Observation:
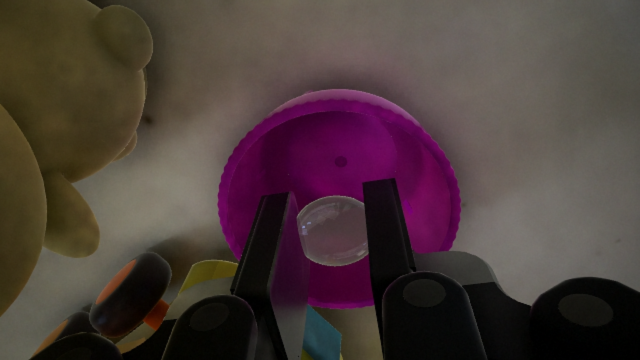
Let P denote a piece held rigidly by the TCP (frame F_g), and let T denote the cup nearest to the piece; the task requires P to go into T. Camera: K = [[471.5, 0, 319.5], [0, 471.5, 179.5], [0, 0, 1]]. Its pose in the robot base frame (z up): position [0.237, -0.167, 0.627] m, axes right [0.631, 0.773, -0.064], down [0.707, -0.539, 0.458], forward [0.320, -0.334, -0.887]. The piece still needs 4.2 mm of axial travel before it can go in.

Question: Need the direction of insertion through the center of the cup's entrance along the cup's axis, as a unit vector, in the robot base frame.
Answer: [0.00, 0.00, -1.00]
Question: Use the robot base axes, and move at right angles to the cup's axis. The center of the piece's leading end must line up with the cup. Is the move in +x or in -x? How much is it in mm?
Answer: +x, 0.7 mm
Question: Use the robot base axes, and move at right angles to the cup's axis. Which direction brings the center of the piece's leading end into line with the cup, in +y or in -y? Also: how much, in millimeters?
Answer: -y, 0.4 mm
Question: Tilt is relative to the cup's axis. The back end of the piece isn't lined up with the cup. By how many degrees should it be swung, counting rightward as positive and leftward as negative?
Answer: -2°
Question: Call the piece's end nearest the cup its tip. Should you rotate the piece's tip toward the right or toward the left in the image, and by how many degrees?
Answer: Toward the right, 2°
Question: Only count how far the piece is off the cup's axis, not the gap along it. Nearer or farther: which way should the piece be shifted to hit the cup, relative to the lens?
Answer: Farther
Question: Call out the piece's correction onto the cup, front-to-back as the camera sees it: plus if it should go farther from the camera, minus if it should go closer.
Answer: +0.8 mm
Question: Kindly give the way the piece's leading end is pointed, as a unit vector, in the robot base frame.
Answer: [-0.11, 0.04, -0.99]
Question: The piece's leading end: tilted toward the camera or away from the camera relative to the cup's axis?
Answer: Toward
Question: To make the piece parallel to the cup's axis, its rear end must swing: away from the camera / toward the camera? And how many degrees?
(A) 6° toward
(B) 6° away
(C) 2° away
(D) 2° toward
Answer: A
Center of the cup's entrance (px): (337, 218)
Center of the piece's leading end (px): (335, 224)
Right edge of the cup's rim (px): (450, 225)
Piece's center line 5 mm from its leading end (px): (335, 238)
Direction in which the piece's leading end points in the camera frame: [0.03, -0.55, 0.83]
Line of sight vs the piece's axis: 39°
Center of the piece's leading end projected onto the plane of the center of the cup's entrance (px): (336, 215)
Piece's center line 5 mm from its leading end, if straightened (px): (335, 236)
